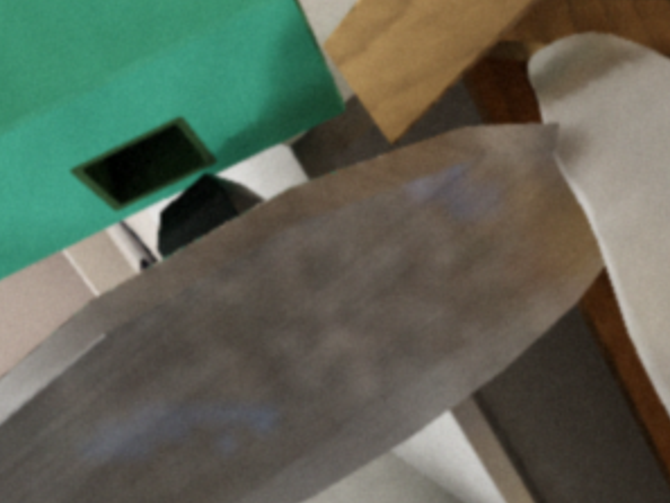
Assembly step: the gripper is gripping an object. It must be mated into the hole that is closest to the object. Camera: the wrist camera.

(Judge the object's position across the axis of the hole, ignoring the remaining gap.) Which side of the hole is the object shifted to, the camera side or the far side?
The far side, 5 mm.

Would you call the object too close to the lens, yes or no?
No

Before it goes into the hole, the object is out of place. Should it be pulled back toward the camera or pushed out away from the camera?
Pulled back

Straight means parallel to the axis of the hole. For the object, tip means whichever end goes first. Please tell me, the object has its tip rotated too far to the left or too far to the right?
Too far to the left.

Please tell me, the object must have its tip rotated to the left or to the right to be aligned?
To the right.

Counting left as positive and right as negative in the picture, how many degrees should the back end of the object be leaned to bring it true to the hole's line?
5.1°

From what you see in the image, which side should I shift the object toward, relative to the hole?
The left

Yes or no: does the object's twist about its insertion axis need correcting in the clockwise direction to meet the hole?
Yes

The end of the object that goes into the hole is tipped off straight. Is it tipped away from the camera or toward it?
away

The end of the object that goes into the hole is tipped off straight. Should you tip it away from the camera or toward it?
toward
